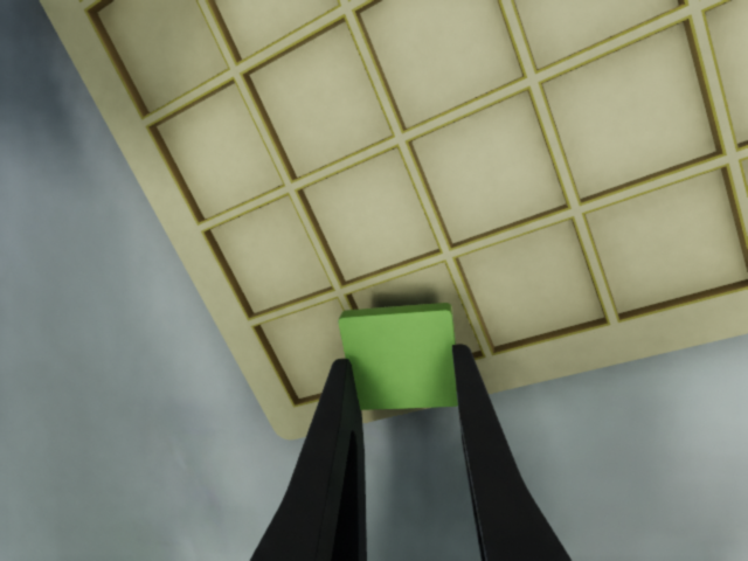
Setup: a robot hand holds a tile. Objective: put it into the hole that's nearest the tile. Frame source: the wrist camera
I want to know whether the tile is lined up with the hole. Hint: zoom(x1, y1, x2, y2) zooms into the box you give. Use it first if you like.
zoom(280, 230, 520, 470)
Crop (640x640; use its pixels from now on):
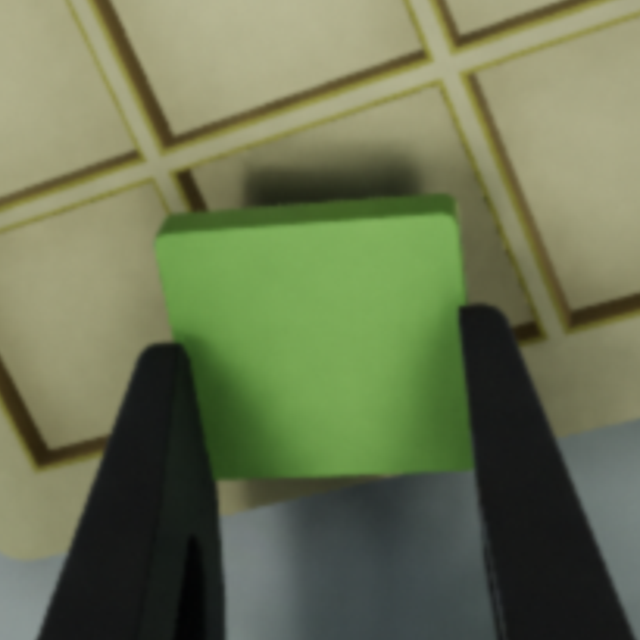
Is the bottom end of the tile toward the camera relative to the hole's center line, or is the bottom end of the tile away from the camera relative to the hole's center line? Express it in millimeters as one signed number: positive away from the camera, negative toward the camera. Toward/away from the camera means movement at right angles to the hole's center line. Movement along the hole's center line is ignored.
2
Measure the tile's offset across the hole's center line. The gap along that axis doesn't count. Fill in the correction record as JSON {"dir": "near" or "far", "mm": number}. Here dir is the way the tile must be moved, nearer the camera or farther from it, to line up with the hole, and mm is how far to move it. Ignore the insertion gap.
{"dir": "near", "mm": 2}
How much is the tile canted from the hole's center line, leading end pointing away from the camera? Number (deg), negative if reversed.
-1
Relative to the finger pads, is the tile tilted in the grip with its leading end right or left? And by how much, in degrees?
4° right
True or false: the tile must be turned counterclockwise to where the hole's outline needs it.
True
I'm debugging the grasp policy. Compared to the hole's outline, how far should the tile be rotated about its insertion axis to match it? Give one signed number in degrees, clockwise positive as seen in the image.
-16°
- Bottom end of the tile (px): x=325, y=331
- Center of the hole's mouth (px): x=355, y=254
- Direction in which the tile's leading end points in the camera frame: [0.14, -0.40, 0.90]
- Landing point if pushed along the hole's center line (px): x=349, y=270
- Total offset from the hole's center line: 2 mm
